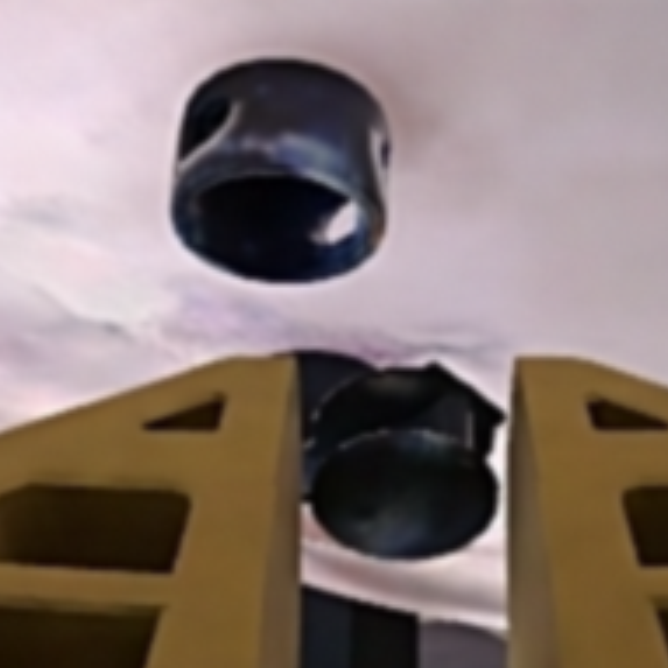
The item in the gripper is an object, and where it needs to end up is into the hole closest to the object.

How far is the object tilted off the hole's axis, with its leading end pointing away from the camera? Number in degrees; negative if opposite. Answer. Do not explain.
16
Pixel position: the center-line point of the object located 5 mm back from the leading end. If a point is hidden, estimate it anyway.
(404, 479)
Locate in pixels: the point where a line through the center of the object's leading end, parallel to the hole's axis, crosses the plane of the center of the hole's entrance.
(406, 279)
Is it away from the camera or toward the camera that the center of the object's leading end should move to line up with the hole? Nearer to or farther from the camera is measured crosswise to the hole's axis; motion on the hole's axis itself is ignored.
Toward
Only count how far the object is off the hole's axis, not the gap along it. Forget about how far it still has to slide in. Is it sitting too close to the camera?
No
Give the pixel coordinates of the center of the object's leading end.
(404, 427)
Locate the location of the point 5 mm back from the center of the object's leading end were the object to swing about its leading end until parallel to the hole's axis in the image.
(403, 489)
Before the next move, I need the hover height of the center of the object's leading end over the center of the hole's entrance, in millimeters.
13 mm
